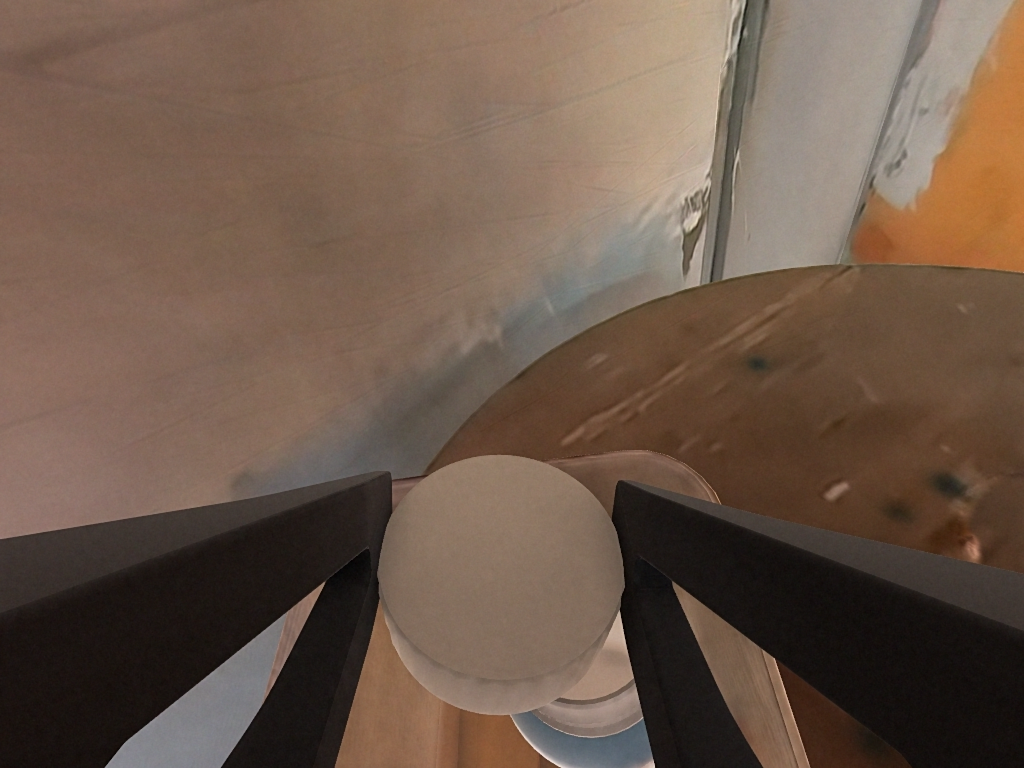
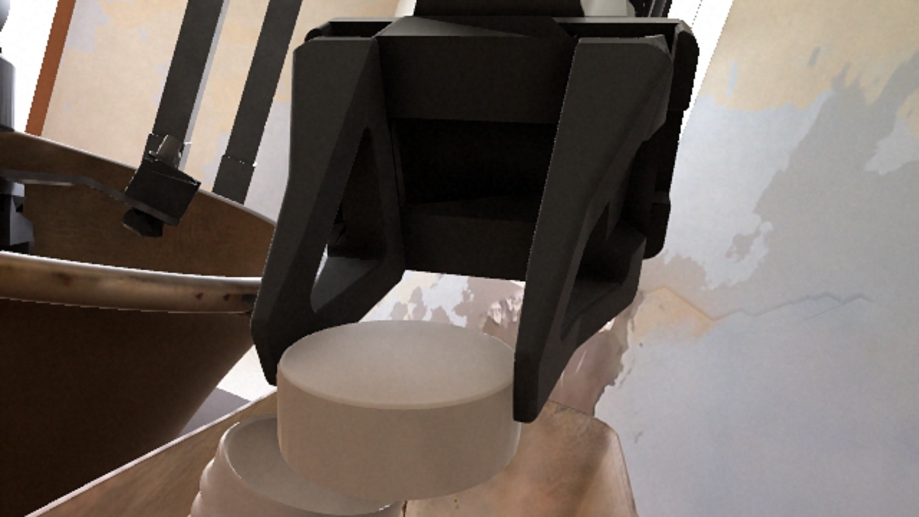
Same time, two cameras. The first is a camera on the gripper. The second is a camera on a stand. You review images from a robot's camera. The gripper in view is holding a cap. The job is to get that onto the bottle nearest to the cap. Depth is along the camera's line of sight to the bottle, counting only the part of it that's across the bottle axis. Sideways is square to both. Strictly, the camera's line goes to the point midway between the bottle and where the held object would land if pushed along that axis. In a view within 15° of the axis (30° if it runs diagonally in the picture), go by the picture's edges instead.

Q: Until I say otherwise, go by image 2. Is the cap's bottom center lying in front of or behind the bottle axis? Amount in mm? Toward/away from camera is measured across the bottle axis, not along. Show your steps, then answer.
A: Image 2: bottom at x=401, y=429, bottle at x=319, y=457
Image 1: bottom at x=499, y=586, bottle at x=574, y=604
Let g be the gap along the axis, d the offset away from image 2's camera, and s the offset to the right in image 2
s ≈ 12.3 mm
In image 2 it looks 7.9 mm out along the axis: 0.88 g + 0.47 d - 0.03 s = 7.9
In image 1 it looks 6.8 mm out along the axis: 0.3 g - 0.95 d = 6.8
Solving: g = 11.3 mm, d = -3.6 mm
So: 3.6 mm in front
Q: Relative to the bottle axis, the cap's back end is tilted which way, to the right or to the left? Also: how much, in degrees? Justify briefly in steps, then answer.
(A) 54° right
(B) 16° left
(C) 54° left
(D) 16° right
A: Bottom at x=401, y=429
10 mm back along its center line: x=402, y=375
If it were straight, that would be at x=419, y=377
The difference has a component of 16.4 px to the left
At about 5.82 px/mm, that's 16.4 / 5.82 = 2.8 mm
Its back end leans asin(2.8 / 10) = 16° that way, so its bottom points to the right
So: B
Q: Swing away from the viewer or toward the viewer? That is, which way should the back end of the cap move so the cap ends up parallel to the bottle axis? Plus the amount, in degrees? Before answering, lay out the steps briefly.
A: If it were straight, the cap would be seen about 67° from end-on
It's seen about 62° from end-on
Its back end leans 67 - 62 = 5° toward the viewer, so its bottom points away from the viewer
So: 5° away
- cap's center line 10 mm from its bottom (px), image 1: x=501, y=557
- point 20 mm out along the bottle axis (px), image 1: x=562, y=566
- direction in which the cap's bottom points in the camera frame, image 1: [-0.06, 0.77, 0.64]
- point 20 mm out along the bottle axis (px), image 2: x=352, y=355
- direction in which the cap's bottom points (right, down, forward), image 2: [-0.05, 0.98, 0.20]
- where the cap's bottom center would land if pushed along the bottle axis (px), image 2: x=381, y=487
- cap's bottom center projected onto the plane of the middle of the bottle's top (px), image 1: x=511, y=605
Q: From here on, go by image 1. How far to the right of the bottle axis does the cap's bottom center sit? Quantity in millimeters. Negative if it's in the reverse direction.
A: -11.4
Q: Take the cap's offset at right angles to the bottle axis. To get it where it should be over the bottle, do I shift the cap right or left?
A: right
